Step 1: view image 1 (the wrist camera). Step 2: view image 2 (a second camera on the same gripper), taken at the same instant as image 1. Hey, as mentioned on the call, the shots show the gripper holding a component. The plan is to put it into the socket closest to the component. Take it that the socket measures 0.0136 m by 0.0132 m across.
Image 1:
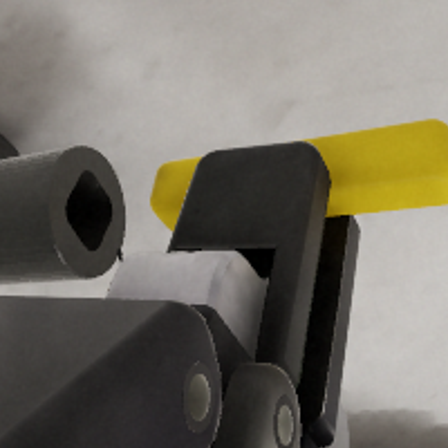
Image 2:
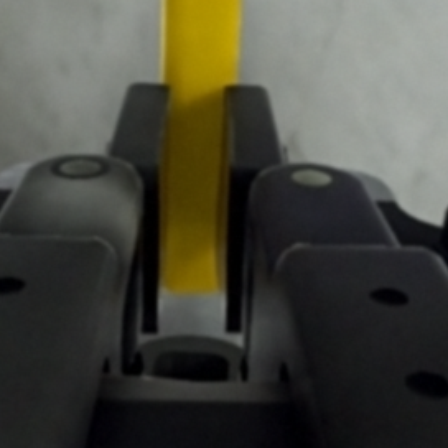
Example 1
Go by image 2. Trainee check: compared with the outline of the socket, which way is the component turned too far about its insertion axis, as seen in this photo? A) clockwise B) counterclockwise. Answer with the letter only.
B

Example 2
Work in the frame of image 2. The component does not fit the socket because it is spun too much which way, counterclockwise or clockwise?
counterclockwise

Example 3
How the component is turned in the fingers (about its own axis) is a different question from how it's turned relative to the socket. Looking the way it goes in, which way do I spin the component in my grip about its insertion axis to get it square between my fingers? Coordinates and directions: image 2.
Clockwise

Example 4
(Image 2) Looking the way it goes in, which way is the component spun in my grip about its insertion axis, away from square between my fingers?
Counterclockwise

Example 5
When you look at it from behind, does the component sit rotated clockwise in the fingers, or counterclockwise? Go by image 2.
counterclockwise
